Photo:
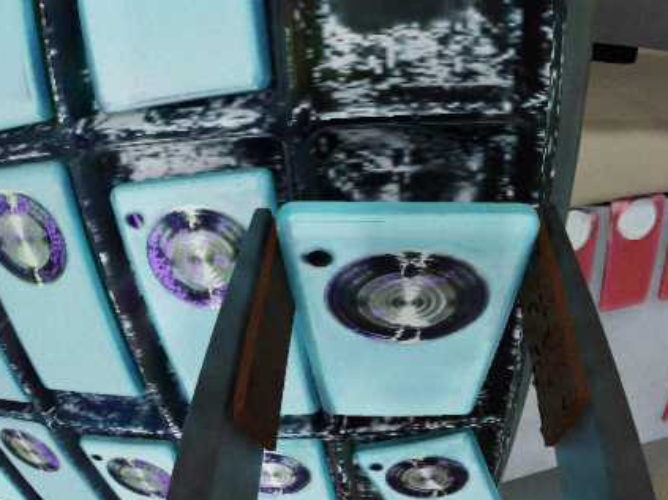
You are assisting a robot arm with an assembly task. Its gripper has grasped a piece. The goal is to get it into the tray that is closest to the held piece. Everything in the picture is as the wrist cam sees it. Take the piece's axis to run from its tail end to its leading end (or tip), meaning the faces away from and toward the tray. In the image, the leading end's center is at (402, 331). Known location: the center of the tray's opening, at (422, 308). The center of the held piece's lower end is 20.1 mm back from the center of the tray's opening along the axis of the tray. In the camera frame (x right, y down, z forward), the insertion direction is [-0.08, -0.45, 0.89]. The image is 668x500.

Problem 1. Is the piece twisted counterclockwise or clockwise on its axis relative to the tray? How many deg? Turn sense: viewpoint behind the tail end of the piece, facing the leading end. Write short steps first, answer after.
Across its leading end, its midline runs from (306, 330) to (496, 330)
Matched to the tray, that would run from (307, 331) to (497, 328)
So it's rolled about 1° clockwise
Answer: 1 degree clockwise
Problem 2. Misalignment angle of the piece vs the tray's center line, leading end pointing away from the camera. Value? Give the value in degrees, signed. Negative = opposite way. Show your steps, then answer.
Leading end at (402, 331)
10 mm back along its center line: (402, 362)
If it were straight, that would be at (405, 354)
The difference has a component of 8.0 px away from the camera
At about 2.59 px/mm, that's 8.0 / 2.59 = 3.1 mm
Its tail end leans asin(3.1 / 10) = 18° that way, so its leading end points towards the camera
Answer: -18
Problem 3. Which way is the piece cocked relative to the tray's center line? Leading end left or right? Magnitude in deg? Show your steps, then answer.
Leading end at (402, 331)
10 mm back along its center line: (402, 362)
If it were straight, that would be at (405, 354)
The difference has a component of 4.2 px left
At about 3.64 px/mm, that's 4.2 / 3.64 = 1.2 mm
Its tail end leans asin(1.2 / 10) = 7° that way, so its leading end points right
Answer: 7 degrees right
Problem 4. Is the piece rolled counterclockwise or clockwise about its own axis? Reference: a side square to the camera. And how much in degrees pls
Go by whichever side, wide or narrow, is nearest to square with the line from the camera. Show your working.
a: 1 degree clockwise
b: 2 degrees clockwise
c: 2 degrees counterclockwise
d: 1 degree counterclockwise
Across its leading end, its midline runs from (306, 330) to (496, 330)
Square to the camera, that would run from (307, 331) to (497, 328)
So it's rolled about 2° clockwise
Answer: b
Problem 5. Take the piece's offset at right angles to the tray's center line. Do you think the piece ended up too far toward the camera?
Yes
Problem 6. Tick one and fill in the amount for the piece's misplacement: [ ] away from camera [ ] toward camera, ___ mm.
Toward camera, 8.7 mm
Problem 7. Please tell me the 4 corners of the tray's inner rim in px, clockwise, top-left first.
(298, 128), (541, 119), (501, 417), (337, 432)
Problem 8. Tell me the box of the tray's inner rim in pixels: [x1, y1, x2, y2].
[298, 119, 541, 432]
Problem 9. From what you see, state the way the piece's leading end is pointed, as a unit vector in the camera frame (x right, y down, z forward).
[-0.01, -0.72, 0.70]
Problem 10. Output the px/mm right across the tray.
3.0
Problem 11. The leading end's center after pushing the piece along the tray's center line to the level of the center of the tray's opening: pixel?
(396, 291)
